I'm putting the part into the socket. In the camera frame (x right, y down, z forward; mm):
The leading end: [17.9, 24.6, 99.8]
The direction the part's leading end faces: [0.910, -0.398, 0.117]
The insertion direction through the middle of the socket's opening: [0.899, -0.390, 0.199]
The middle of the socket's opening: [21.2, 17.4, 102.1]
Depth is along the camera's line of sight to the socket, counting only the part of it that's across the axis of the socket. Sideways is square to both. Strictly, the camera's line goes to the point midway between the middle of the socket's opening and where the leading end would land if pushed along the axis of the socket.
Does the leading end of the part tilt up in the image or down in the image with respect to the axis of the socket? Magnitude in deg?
1 deg down
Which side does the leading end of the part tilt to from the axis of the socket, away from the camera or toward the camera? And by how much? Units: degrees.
5 deg toward
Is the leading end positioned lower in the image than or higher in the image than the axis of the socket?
lower
